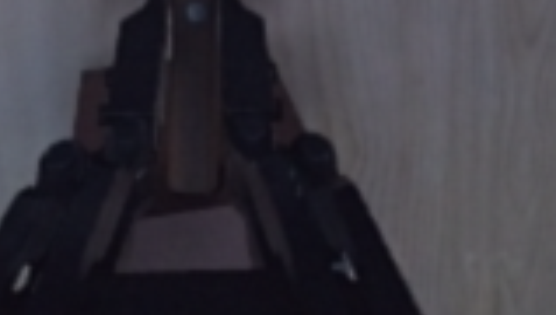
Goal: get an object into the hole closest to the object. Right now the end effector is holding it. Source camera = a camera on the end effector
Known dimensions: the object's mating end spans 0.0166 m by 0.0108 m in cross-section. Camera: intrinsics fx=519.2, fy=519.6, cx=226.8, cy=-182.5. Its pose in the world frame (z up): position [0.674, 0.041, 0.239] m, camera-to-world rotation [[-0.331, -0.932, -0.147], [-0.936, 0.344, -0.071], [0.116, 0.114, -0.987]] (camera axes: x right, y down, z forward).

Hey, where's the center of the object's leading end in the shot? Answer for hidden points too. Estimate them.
[193, 182]

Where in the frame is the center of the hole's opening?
[197, 178]

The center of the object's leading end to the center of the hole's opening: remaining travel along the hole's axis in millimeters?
1.2 mm

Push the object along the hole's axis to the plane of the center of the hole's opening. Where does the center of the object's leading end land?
[193, 185]

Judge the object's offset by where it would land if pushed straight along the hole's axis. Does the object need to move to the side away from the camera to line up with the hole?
Yes

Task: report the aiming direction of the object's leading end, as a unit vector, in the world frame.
[-0.94, 0.34, -0.01]

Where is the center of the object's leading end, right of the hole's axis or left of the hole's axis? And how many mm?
1.6 mm left

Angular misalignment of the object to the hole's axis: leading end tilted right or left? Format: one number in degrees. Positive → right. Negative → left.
0

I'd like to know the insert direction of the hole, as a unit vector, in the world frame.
[-0.94, 0.34, 0.00]

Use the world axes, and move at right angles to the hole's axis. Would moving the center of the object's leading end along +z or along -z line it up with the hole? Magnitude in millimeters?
2.8 mm -z

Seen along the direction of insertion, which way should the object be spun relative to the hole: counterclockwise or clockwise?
It should be spun counterclockwise.

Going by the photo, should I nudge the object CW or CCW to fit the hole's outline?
Nudge it 13° CCW.

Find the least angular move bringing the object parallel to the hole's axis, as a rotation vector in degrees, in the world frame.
[0, 0, 0]
